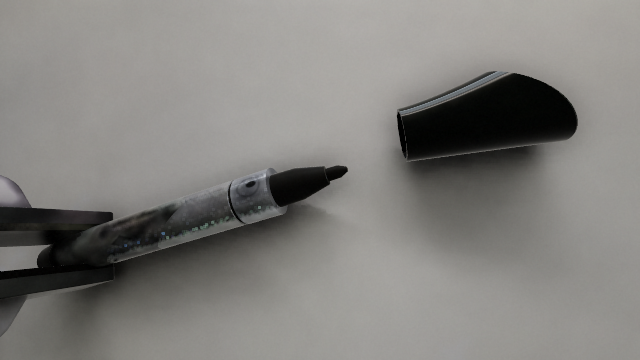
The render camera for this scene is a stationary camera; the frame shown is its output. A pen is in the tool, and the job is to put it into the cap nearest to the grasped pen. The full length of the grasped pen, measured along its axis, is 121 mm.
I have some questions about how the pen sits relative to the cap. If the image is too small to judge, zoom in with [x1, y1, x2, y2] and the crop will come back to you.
[250, 30, 460, 240]
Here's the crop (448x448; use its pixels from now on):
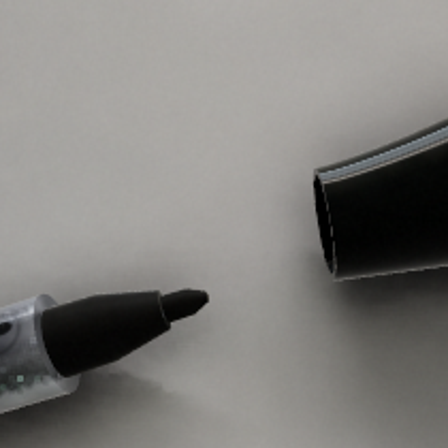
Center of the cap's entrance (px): x=324, y=225
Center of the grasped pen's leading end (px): x=209, y=295
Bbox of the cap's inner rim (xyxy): [314, 175, 334, 273]
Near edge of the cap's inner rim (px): x=329, y=221
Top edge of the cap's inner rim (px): x=315, y=175
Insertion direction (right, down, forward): [0.96, -0.17, -0.22]
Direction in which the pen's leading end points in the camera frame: [0.94, -0.29, -0.19]
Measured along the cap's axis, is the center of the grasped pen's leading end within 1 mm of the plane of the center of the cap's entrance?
No
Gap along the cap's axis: 17 mm
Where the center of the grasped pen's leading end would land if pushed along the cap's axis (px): x=333, y=272
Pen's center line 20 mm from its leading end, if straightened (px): x=78, y=319
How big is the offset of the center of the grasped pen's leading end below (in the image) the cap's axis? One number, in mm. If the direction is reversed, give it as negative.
+7
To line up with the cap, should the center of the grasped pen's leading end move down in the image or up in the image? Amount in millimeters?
7 mm up
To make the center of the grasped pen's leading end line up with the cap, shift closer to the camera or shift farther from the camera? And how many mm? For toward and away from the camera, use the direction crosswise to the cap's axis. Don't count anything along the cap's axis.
Hard to tell from this view: somewhere between 2 mm closer and 9 mm farther. A closer look or another angle would help.
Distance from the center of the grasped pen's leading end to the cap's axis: 7 mm
